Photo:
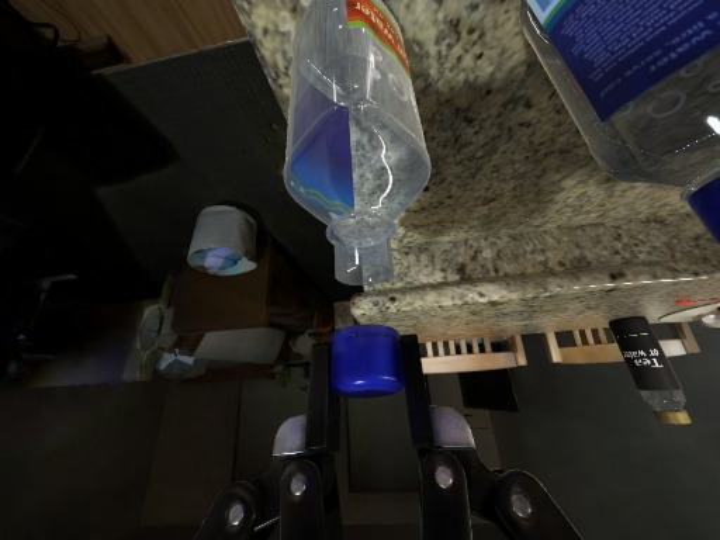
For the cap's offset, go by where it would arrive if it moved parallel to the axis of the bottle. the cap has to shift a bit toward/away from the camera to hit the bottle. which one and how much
toward, 14.1 mm
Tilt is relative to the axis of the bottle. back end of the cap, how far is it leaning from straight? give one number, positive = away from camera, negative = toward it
-12°
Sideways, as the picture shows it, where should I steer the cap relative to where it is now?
Further right
